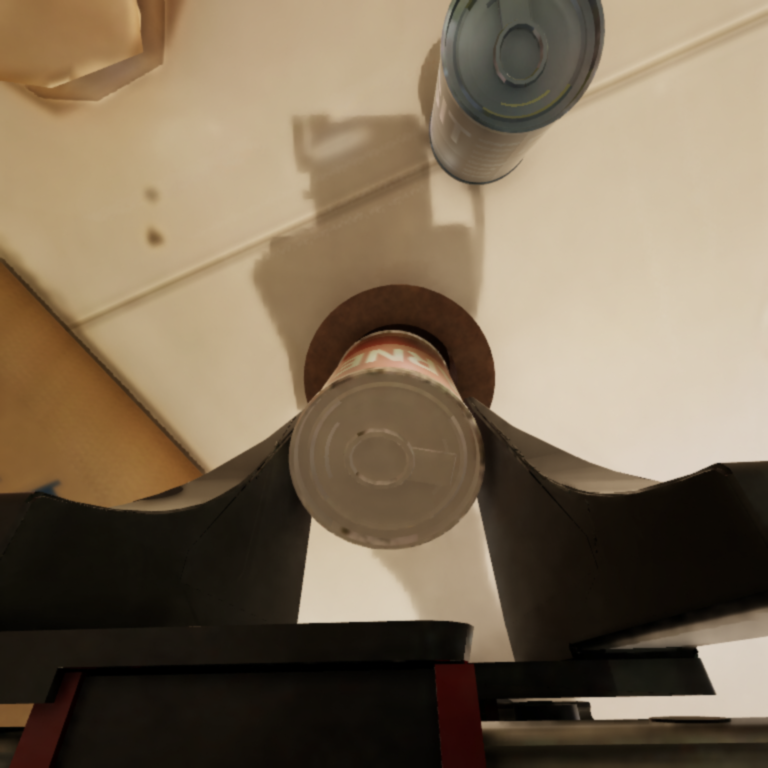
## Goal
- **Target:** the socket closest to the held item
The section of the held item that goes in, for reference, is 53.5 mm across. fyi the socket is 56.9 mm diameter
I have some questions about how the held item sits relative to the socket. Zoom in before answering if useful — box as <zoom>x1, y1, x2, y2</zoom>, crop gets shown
<zoom>240, 280, 470, 510</zoom>
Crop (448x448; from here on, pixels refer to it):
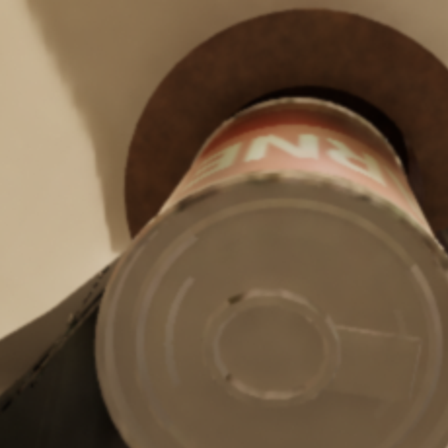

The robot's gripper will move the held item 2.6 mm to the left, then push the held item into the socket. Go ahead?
Not yet. That move goes the wrong way. Move the held item 2.6 mm to the right. Then slide it straight in.

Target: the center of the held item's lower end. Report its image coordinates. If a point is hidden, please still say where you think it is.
(296, 210)

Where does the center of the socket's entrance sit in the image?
(308, 201)

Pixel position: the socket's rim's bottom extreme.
(307, 308)

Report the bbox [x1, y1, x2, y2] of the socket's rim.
[194, 85, 423, 308]

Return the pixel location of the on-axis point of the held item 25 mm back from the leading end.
(294, 242)

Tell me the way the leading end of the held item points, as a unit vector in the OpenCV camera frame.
[0.04, -0.25, 0.97]

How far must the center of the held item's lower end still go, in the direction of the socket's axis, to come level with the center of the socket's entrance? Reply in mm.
Hard to tell when looking along the axis: about 0 to 20 mm. A side view would settle it.

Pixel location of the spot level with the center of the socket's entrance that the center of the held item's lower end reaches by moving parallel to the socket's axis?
(298, 200)

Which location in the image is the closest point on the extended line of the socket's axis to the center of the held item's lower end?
(307, 211)
